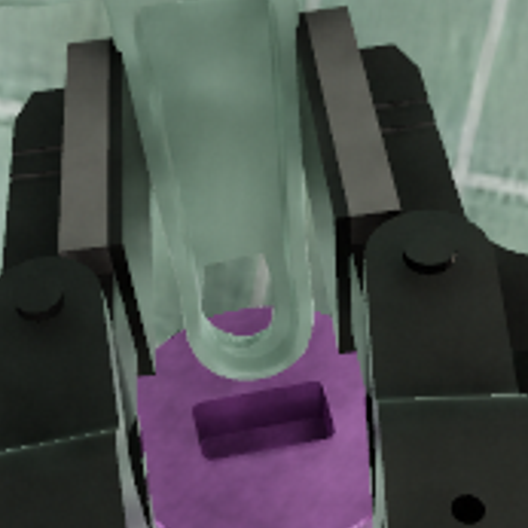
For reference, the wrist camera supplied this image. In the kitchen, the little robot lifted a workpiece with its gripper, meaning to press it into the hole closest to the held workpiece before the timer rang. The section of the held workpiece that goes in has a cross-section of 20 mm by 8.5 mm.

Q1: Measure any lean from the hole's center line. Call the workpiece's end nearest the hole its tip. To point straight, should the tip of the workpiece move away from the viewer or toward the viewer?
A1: toward
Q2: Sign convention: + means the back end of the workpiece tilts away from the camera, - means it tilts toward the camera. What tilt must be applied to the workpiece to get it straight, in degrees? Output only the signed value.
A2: +2.6
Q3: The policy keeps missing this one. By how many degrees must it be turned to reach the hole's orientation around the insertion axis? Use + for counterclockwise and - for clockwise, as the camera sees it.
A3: 4.7°
